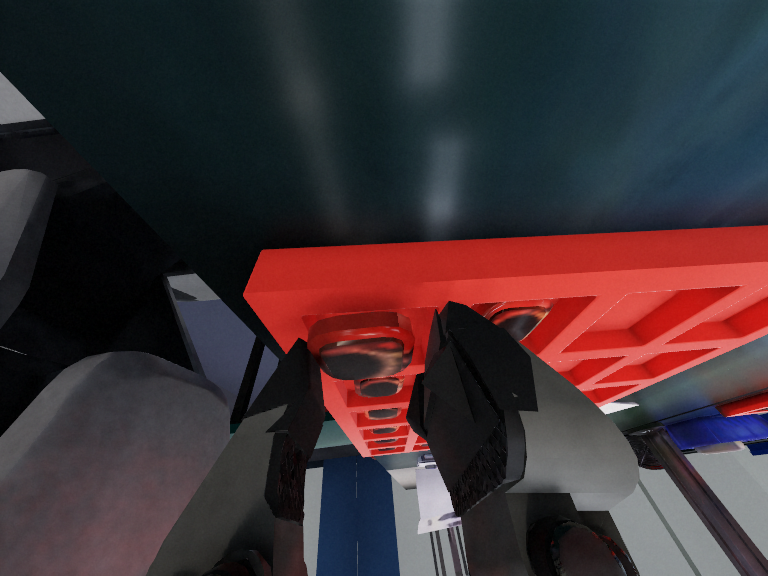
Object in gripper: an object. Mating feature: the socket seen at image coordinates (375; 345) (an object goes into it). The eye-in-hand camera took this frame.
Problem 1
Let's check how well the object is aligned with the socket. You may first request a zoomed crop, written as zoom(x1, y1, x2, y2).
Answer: zoom(110, 100, 500, 490)
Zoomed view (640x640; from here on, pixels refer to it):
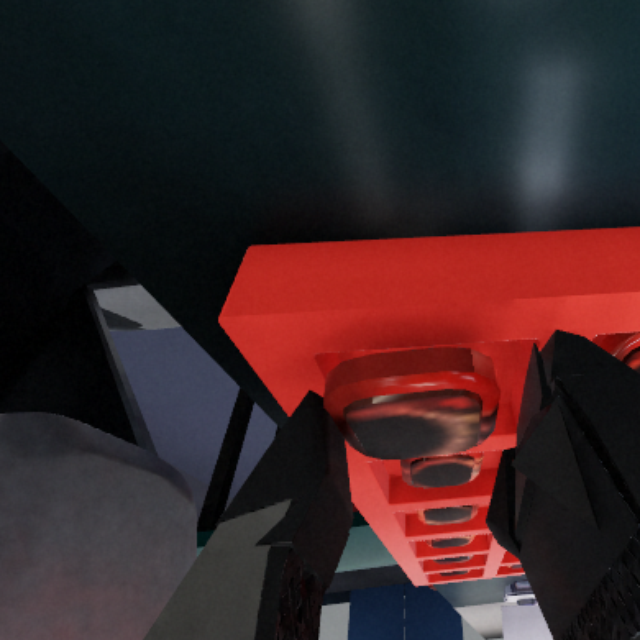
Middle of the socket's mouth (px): (435, 402)
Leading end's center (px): (416, 389)
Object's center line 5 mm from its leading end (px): (417, 411)
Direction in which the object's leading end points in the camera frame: [-0.10, -0.79, 0.61]
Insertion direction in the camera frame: [-0.09, -0.74, 0.67]
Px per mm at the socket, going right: 3.6
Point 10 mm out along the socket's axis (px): (438, 437)
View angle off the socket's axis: 62°
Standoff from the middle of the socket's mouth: 9 mm
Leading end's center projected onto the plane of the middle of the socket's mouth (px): (415, 356)
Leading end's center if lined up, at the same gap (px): (437, 432)

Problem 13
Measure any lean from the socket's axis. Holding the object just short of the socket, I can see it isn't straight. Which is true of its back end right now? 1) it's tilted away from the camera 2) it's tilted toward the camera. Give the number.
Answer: 1

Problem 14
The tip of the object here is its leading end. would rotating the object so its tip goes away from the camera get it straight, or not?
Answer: yes

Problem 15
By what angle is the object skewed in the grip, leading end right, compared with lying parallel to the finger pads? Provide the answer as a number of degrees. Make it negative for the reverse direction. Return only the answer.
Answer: 0

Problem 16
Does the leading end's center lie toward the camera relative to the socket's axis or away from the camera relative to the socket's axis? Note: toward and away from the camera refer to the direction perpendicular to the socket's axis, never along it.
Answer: Toward
